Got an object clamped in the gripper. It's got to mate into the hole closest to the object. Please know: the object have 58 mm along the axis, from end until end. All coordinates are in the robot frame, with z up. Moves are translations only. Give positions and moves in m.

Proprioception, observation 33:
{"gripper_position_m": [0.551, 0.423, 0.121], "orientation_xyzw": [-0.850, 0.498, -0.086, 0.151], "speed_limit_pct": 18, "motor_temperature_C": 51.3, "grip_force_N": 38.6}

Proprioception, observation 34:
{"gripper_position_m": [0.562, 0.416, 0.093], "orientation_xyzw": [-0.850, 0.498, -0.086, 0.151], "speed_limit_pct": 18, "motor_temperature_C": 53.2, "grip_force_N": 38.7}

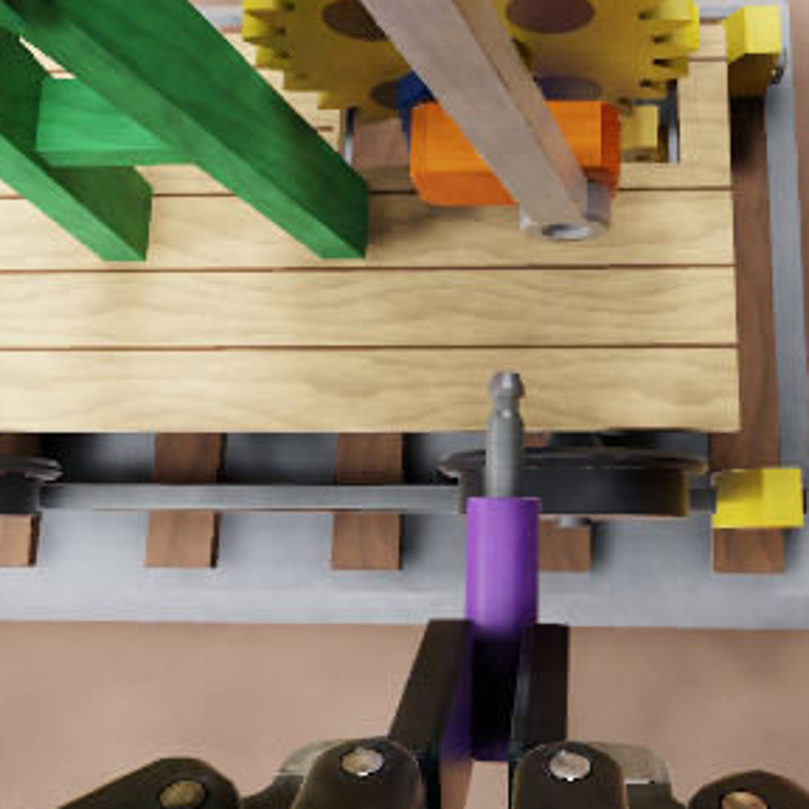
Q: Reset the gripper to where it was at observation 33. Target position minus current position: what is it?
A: [-0.011, 0.007, 0.028]
